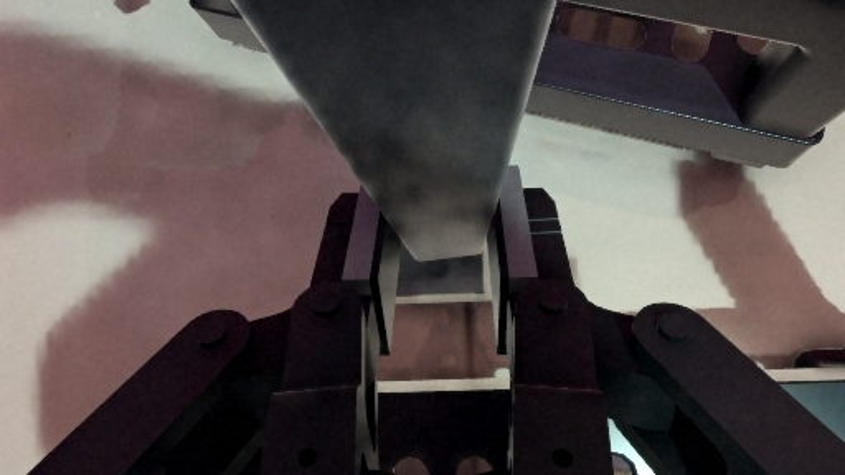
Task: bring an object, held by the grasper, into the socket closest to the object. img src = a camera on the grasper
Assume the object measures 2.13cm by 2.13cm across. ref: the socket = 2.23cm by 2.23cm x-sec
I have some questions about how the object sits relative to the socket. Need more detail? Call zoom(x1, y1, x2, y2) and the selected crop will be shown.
zoom(350, 130, 580, 360)
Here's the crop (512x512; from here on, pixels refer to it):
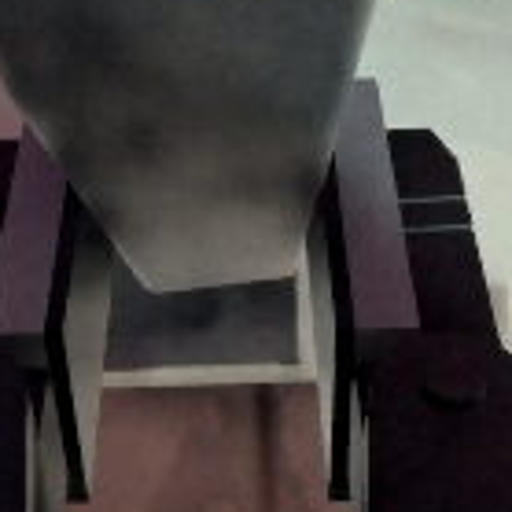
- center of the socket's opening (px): (139, 251)
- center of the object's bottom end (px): (212, 207)
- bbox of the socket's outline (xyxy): [61, 169, 220, 333]
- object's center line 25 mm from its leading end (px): (206, 171)
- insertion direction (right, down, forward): [0.16, 0.15, 0.98]
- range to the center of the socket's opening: 19.1 cm
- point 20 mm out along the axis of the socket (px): (111, 229)
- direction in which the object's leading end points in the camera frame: [0.06, 0.14, 0.99]

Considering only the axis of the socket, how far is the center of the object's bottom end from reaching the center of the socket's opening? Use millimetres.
Unclear when looking along the axis: roughly 6 to 26 mm. A side view would settle it.
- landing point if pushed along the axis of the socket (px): (220, 218)
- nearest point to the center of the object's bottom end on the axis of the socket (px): (127, 242)

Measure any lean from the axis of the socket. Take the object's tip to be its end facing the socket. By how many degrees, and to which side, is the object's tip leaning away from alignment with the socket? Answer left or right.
5 degrees, left

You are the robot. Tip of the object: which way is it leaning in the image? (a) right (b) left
b

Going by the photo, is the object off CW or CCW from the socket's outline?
It's off 5° CCW.

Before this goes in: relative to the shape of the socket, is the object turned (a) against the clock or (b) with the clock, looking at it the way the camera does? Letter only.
a

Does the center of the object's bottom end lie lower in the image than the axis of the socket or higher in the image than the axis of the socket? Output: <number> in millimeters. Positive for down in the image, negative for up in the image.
-4.5
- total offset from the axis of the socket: 12.4 mm
